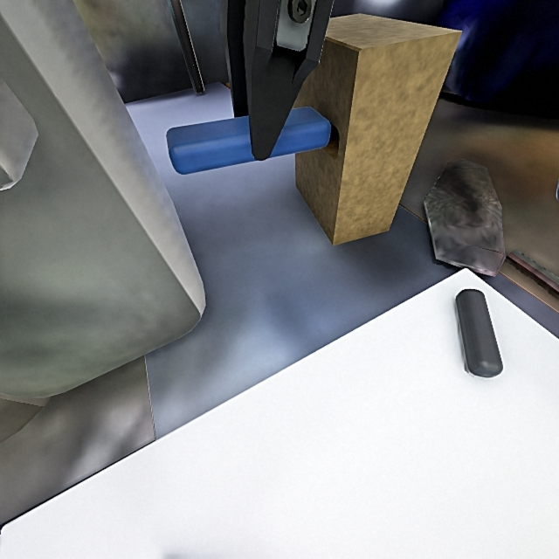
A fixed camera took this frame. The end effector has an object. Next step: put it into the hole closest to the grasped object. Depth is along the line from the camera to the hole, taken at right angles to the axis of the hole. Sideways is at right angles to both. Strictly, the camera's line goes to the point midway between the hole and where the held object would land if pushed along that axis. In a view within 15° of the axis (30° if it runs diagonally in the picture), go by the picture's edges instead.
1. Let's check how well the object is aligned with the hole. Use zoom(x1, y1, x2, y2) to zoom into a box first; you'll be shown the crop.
zoom(80, 0, 360, 280)
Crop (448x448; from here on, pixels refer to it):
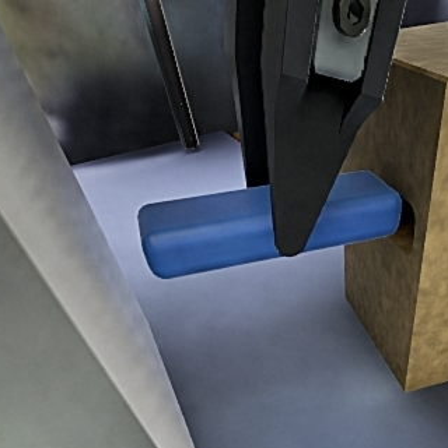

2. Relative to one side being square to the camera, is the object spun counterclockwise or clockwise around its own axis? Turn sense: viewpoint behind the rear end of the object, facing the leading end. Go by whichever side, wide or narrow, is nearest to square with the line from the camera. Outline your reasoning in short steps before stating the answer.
Across its leading end, its midline runs from [385, 219] to [389, 181]
Square to the camera, that would run from [388, 220] to [386, 180]
So it's rolled about 22° clockwise
Answer: Clockwise

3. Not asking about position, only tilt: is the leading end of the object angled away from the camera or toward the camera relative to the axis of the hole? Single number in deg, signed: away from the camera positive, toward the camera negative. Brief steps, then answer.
If it were straight, the object would be seen about 68° from end-on
It's seen about 63° from end-on
Its rear end leans 68 - 63 = 5° toward the camera, so its leading end points away from the camera
Answer: 5

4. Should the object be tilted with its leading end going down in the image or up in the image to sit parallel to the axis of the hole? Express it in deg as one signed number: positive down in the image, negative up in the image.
-2

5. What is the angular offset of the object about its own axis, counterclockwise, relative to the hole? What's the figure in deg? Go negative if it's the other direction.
-1

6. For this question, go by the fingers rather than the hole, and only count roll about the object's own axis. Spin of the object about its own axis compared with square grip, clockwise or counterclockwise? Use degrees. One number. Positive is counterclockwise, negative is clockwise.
-1
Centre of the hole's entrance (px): [395, 218]
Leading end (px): [387, 200]
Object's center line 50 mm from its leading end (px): [214, 230]
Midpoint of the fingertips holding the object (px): [274, 240]
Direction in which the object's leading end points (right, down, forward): [0.94, -0.29, 0.20]
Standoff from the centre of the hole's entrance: 1.6 mm
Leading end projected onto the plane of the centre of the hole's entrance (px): [392, 199]
